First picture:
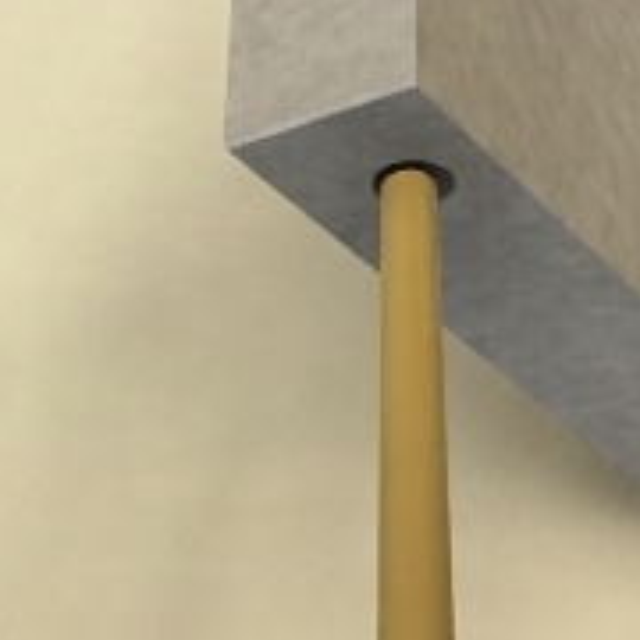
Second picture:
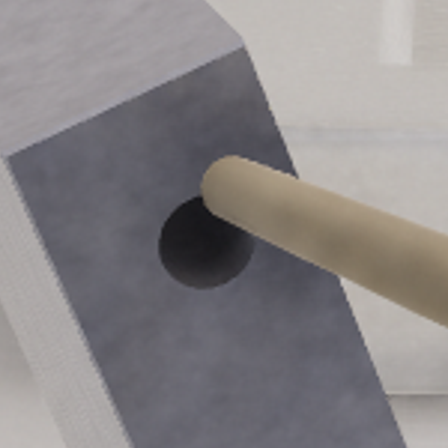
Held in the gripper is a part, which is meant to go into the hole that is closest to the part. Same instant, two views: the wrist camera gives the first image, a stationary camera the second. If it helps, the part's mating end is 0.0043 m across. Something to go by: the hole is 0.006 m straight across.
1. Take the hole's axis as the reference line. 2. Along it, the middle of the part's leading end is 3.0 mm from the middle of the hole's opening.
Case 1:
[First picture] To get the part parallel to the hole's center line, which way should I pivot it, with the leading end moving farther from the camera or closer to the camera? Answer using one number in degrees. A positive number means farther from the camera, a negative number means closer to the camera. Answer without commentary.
-11.0
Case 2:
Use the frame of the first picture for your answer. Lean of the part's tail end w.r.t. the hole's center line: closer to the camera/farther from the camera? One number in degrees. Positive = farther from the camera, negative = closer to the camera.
-11.0
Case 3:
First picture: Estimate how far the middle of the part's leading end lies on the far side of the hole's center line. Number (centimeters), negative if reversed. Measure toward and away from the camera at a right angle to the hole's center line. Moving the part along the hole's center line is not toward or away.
-0.44
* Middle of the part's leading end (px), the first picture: (408, 186)
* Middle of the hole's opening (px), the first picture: (413, 183)
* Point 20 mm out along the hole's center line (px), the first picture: (413, 442)
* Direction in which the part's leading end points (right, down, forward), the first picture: [0.00, -0.68, 0.73]
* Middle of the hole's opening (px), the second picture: (207, 241)
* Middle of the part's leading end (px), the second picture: (229, 187)
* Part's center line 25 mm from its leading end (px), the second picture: (387, 254)
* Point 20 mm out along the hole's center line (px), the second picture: (312, 364)
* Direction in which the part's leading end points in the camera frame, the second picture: [-0.45, -0.14, 0.88]
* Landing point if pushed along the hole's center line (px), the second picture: (215, 170)
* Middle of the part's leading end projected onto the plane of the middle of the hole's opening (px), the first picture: (409, 149)
